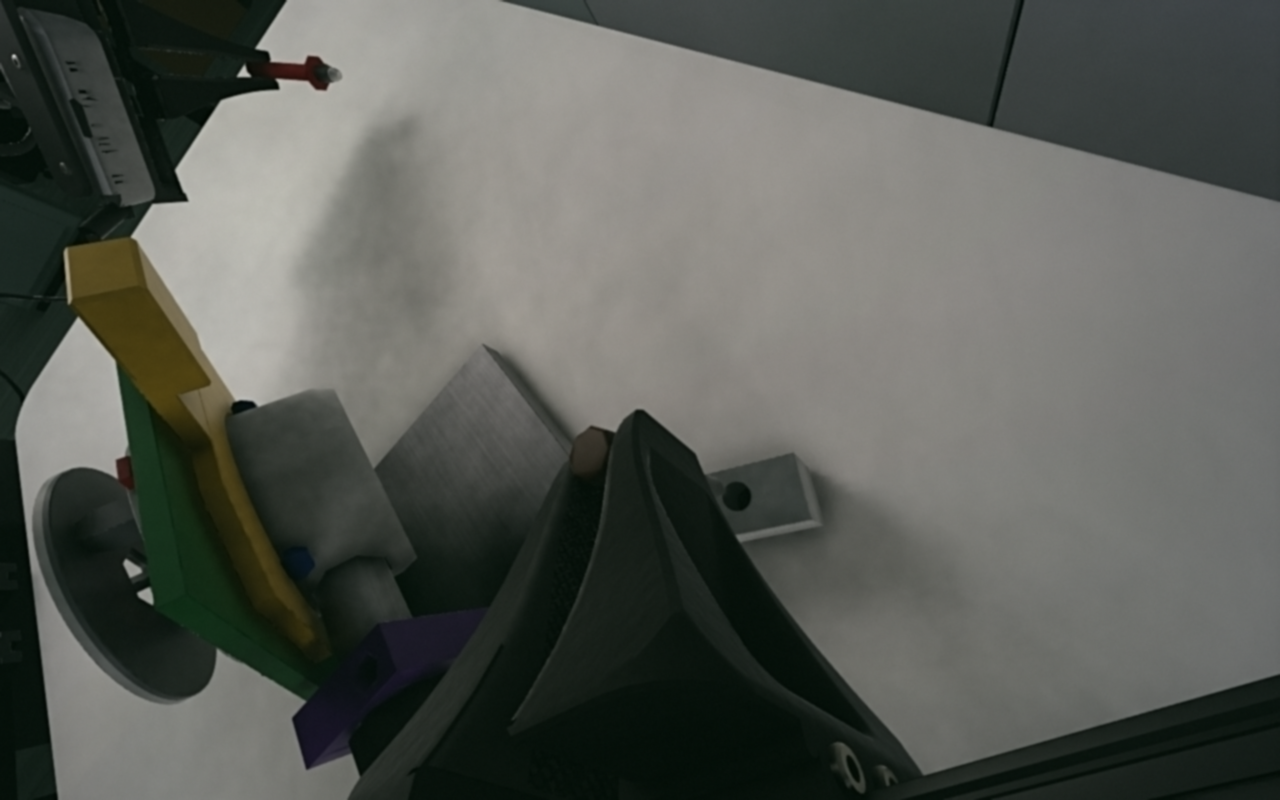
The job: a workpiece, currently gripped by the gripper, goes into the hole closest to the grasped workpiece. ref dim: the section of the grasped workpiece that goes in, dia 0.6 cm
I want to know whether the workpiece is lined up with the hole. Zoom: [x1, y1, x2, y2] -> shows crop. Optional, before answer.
[690, 450, 790, 550]
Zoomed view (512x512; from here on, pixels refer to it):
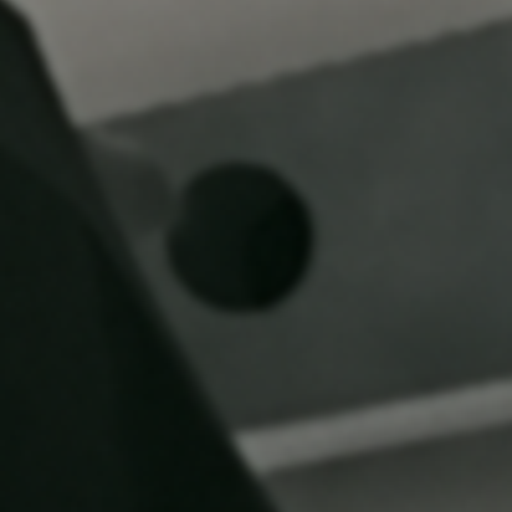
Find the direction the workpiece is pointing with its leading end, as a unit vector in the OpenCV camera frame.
[0.61, 0.27, 0.75]
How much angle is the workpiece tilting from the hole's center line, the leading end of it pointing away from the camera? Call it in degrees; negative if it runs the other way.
-12.2
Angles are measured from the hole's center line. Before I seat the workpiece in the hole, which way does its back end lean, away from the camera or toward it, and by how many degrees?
Away from the camera, by 12.2 degrees.
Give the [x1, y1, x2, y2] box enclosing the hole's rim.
[164, 161, 313, 314]
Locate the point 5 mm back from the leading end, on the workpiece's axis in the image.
[126, 196]
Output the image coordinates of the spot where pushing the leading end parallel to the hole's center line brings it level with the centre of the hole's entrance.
[215, 225]
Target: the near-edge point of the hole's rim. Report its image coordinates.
[309, 263]
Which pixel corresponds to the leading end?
[168, 207]
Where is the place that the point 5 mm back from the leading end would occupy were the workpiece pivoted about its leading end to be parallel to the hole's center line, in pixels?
[144, 198]
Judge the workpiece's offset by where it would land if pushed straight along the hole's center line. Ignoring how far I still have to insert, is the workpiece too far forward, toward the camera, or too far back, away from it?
It's too far back.
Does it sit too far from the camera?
Yes.
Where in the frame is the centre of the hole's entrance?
[238, 237]
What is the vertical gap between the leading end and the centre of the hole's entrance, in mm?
10
